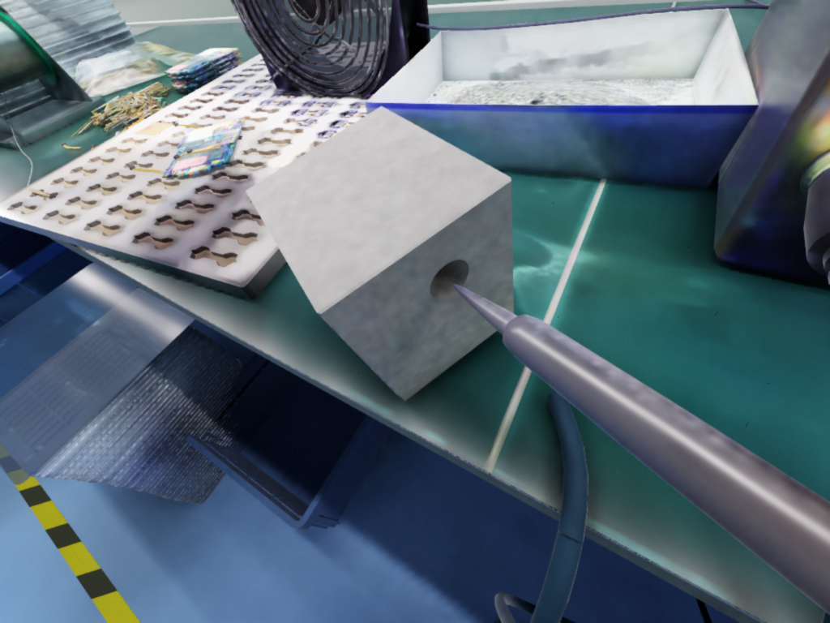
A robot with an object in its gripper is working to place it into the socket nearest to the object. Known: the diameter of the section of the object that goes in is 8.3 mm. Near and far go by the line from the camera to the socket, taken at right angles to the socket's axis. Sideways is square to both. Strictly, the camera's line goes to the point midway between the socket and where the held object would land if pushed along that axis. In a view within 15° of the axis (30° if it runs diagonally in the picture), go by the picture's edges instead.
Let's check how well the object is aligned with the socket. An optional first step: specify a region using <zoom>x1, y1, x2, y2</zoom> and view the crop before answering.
<zoom>380, 210, 530, 360</zoom>
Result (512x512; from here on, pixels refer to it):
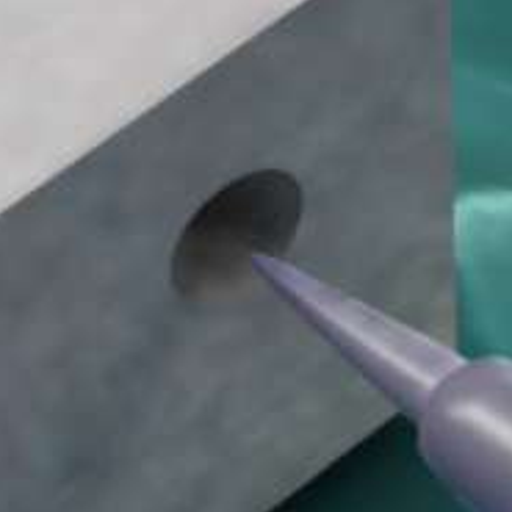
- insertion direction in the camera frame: [-0.54, -0.62, 0.57]
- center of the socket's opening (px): (237, 239)
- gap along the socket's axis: 1 mm
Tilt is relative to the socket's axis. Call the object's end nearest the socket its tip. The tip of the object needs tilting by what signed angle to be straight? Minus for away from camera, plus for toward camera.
+14°
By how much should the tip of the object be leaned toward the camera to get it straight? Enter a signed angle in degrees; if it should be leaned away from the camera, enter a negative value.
14°
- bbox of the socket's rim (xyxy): [170, 169, 303, 305]
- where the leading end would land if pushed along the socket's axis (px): (236, 242)
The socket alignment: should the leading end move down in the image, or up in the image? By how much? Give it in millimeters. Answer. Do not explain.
0 mm
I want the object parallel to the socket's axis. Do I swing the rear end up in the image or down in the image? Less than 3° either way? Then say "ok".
down
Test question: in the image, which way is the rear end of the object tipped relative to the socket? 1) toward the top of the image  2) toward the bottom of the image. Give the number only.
1
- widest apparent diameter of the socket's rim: 166 px
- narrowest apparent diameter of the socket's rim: 92 px
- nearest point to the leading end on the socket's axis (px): (249, 250)
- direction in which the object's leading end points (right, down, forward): [-0.46, -0.46, 0.76]
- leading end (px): (247, 253)
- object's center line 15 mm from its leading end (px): (386, 352)
